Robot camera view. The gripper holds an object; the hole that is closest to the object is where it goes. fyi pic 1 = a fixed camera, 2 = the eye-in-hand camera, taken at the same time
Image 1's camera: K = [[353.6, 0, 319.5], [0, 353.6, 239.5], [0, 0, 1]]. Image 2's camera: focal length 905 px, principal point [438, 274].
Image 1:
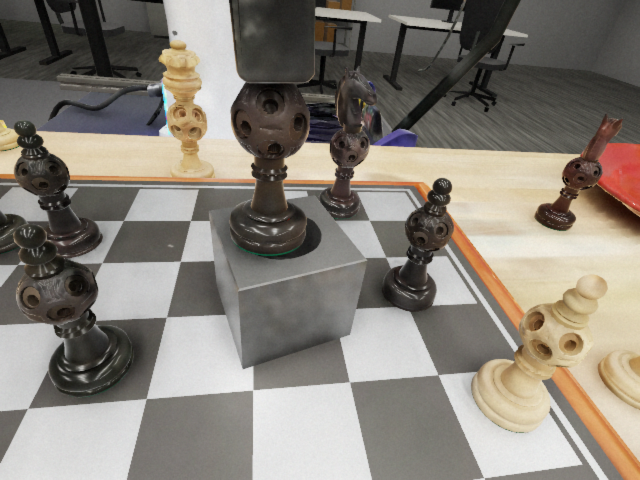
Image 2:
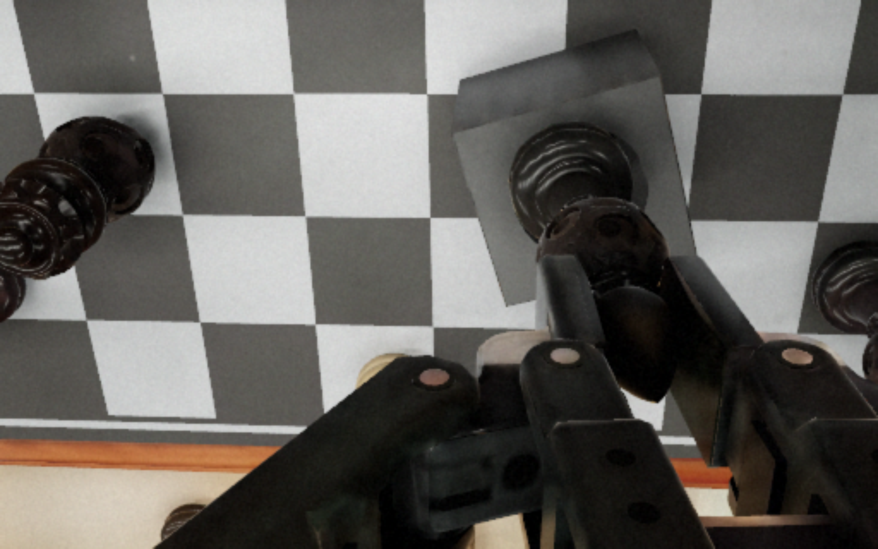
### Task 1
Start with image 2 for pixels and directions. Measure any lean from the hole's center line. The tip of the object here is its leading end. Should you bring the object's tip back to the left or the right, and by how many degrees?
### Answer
The right, 5°
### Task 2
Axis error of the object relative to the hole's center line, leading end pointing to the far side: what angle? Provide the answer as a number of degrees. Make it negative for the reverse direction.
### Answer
-3
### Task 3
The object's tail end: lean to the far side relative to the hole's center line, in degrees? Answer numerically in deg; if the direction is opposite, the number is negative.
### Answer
3
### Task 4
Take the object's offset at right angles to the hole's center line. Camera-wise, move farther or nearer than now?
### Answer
Farther
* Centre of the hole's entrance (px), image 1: [280, 232]
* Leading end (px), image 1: [267, 236]
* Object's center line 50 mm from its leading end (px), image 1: [273, 106]
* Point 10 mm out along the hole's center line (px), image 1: [281, 212]
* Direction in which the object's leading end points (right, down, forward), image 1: [-0.11, 0.85, 0.52]
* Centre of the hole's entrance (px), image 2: [580, 194]
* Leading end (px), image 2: [565, 176]
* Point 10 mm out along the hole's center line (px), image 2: [582, 210]
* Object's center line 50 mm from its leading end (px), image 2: [603, 276]
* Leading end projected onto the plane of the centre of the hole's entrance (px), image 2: [565, 174]
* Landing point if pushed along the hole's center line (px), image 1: [267, 238]
